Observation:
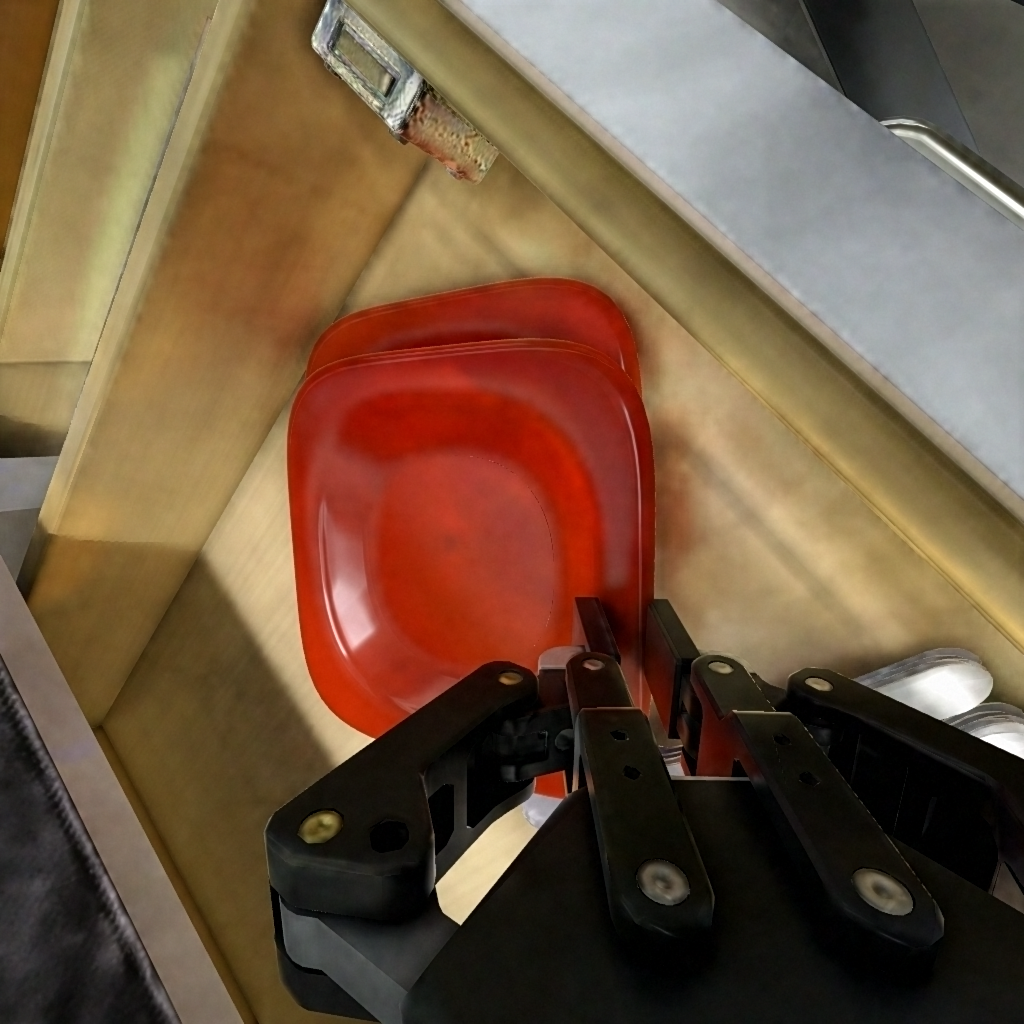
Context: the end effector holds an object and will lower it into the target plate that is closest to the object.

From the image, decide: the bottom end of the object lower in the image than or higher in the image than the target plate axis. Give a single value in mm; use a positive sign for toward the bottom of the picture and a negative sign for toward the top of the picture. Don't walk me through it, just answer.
24
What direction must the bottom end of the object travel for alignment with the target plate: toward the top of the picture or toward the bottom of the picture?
up
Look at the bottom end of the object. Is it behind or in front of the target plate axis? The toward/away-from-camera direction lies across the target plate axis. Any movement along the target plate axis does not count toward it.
in front
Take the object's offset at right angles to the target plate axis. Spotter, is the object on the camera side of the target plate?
Yes
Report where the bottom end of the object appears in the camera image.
[459, 560]
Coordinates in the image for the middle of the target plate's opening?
[441, 501]
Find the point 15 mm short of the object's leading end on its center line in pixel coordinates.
[435, 570]
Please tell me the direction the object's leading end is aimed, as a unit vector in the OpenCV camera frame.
[0.49, -0.14, 0.86]
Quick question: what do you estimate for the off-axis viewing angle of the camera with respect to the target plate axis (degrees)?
38°
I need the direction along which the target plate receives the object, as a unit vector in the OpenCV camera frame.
[0.50, -0.13, 0.86]
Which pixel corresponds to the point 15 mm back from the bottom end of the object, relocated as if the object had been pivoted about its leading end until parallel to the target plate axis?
[434, 569]
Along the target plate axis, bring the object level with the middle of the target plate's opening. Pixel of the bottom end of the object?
[474, 555]
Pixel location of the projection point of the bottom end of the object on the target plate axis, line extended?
[425, 504]
